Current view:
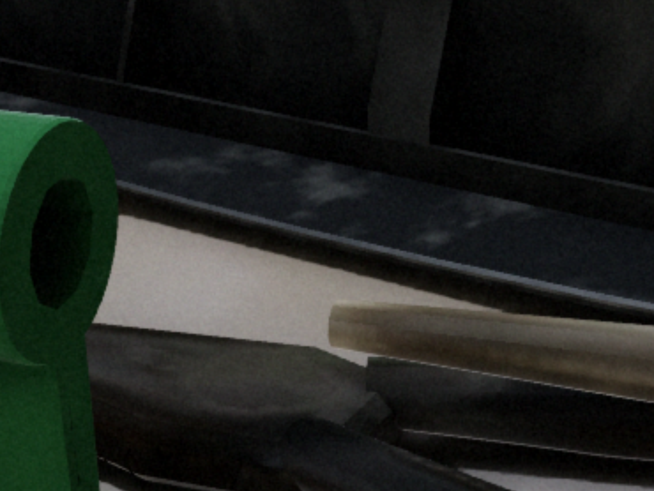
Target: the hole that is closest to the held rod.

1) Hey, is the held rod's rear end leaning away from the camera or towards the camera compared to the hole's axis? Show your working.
If it were straight, the held rod would be seen about 72° from end-on
It's seen about 70° from end-on
Its rear end leans 72 - 70 = 2° towards the camera, so its leading end points away from the camera
Final answer: Towards
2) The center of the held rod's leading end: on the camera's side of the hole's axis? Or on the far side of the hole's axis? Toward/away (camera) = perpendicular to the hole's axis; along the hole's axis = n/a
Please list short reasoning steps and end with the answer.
Leading end at x=336, y=323, hole at x=62, y=241
Gap along the axis ≈ 25.7 mm
Pushed straight in, it lands at x=65, y=285
Its miss has a component of 10.2 px away from the camera
Scale that way ≈ 5.28 px/mm
Offset = 10.2 / 5.28 = 1.9 mm
Final answer: Far side
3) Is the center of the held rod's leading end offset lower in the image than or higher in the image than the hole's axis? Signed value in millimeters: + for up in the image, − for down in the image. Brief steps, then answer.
Leading end at x=336, y=323, hole at x=62, y=241
Gap along the axis ≈ 25.7 mm
Pushed straight in, it lands at x=65, y=285
Its miss has a component of 42.8 px down in the image
Scale that way ≈ 11.4 px/mm
Offset = 42.8 / 11.4 = 3.8 mm
Final answer: -3.8
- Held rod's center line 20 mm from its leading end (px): x=570, y=353
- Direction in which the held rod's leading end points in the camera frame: [-0.93, -0.06, 0.36]
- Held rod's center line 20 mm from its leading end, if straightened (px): x=571, y=356
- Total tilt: 2°
